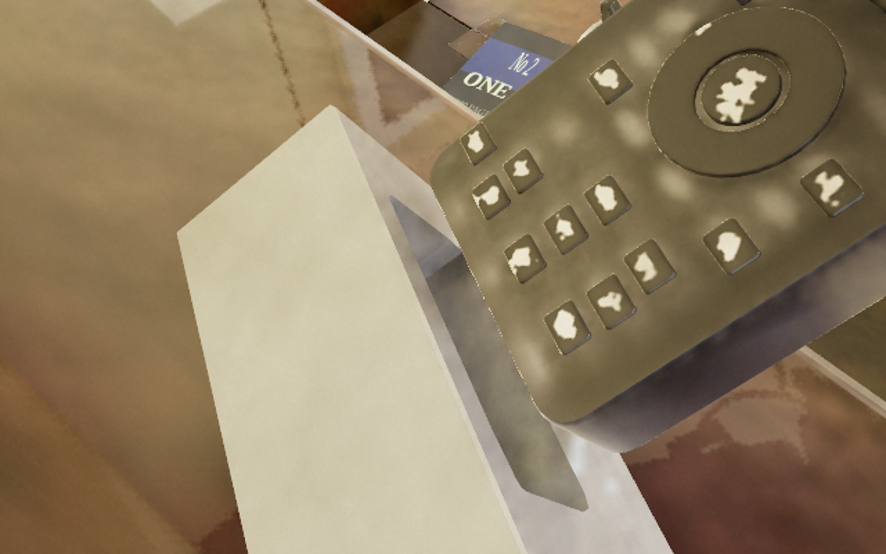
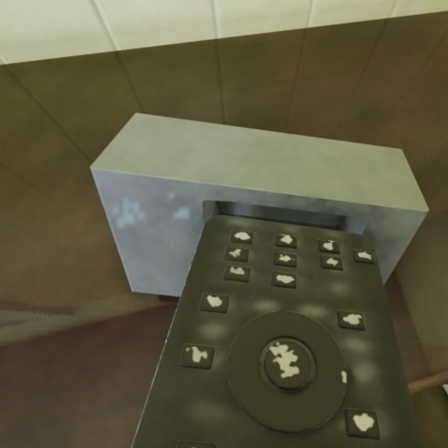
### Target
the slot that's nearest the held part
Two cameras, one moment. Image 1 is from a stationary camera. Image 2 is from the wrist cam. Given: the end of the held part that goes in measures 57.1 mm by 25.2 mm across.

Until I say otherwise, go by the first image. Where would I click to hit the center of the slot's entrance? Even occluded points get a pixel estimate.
(486, 346)
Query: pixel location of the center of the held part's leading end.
(510, 309)
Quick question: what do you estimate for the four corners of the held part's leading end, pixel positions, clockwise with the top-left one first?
(421, 173), (487, 226), (608, 460), (542, 427)
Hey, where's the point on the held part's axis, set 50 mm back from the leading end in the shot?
(774, 123)
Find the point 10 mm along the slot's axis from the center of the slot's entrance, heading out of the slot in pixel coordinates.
(533, 313)
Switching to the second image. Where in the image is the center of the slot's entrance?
(281, 235)
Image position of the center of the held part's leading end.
(285, 245)
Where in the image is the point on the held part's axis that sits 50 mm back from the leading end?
(280, 393)
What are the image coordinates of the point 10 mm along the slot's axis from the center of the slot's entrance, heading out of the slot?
(280, 255)
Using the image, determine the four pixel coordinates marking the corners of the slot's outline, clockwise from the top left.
(201, 197), (369, 218), (347, 267), (204, 250)
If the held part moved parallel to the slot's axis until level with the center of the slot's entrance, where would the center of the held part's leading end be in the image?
(286, 231)
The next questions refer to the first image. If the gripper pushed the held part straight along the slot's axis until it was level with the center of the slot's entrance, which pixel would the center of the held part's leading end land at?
(475, 334)
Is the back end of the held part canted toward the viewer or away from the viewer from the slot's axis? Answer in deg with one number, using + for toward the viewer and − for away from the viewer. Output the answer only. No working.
1
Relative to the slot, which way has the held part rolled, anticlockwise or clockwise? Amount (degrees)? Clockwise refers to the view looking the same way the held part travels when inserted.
clockwise, 1 degree
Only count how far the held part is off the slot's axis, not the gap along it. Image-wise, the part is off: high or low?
High
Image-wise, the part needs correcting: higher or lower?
Lower
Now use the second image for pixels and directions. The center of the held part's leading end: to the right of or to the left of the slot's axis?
right
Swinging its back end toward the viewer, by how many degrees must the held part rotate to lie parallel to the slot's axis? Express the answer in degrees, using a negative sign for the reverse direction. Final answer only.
-1
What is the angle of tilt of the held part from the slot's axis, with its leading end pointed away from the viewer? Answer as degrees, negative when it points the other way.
1
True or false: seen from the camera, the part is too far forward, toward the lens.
True
